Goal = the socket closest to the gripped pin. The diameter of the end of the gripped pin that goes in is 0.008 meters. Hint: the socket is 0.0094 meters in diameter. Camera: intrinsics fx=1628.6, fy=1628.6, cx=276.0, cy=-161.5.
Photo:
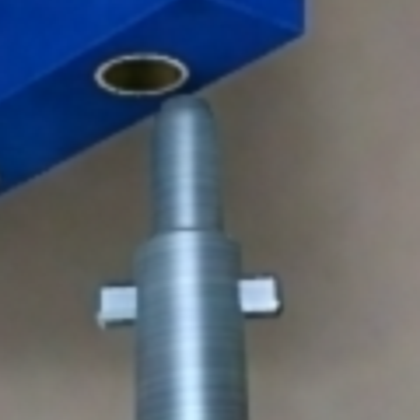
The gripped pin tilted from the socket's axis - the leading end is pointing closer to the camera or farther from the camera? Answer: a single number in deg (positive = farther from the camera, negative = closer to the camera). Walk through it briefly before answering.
If it were straight, the gripped pin would be seen about 66° from end-on
It's seen about 63° from end-on
Its back end leans 66 - 63 = 3° closer to the camera, so its leading end points farther from the camera
So: 3

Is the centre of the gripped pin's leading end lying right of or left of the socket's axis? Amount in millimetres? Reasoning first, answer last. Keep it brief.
Leading end at x=184, y=104, socket at x=141, y=75
Gap along the axis ≈ 3.1 mm
Pushed straight in, it lands at x=184, y=80
Its miss has a component of 42.1 px right
Scale that way ≈ 8.44 px/mm
Offset = 42.1 / 8.44 = 5.0 mm
So: Right, 5.0 mm

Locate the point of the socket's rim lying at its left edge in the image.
x=101, y=76

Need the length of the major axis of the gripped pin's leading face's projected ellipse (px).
55 px

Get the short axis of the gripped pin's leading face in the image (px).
25 px

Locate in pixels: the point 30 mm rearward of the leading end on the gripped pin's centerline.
x=190, y=356

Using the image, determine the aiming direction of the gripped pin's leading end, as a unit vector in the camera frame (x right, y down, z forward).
[-0.05, -0.81, 0.59]

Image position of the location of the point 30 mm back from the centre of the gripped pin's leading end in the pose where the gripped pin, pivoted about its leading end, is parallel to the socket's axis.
x=193, y=359

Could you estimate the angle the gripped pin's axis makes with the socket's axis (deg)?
2°
